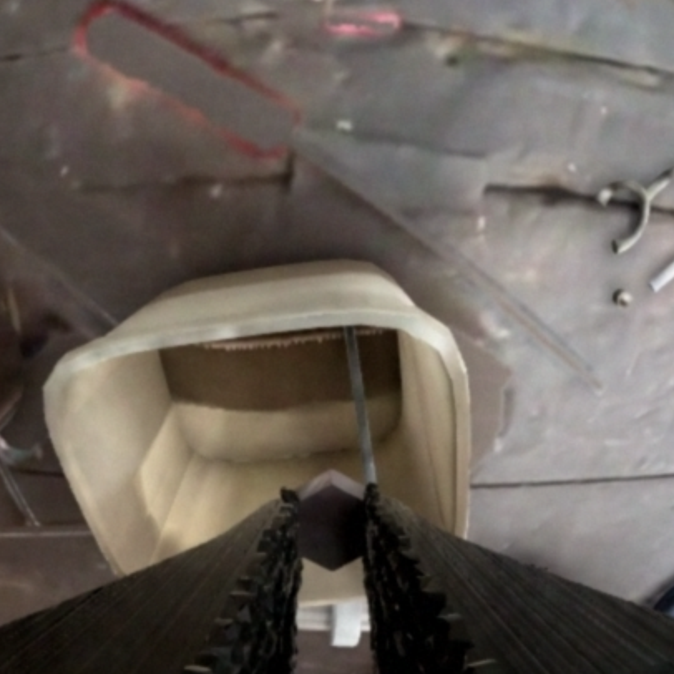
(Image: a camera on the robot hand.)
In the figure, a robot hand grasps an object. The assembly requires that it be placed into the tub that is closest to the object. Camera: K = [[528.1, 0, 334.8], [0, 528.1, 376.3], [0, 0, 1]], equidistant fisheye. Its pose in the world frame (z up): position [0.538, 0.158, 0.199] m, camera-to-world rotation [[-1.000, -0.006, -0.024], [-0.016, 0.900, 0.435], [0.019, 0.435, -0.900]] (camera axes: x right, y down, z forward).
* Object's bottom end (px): (331, 510)
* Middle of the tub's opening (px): (260, 493)
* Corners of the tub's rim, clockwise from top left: (34, 366), (452, 311), (453, 582), (139, 604)
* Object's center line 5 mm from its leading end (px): (331, 520)
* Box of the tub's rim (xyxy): [34, 311, 453, 604]
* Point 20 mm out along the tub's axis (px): (253, 541)
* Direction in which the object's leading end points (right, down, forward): [-0.02, -0.14, 0.99]
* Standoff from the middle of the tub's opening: 35.6 mm
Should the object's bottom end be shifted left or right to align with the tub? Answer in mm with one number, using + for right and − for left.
-16.8
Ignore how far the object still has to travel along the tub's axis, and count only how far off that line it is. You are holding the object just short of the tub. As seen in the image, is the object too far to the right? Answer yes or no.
Yes
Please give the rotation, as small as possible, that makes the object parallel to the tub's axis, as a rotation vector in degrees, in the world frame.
[-18, 0, 0]
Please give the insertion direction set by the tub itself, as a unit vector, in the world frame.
[0.00, 0.00, -1.00]
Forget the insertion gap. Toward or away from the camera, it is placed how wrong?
Too much toward the camera
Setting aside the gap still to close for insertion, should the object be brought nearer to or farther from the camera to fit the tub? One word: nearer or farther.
farther
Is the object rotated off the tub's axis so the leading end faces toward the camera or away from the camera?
Away
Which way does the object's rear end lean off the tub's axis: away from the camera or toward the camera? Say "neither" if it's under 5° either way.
Toward
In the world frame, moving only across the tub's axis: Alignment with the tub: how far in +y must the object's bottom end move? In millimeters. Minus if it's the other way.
24.0
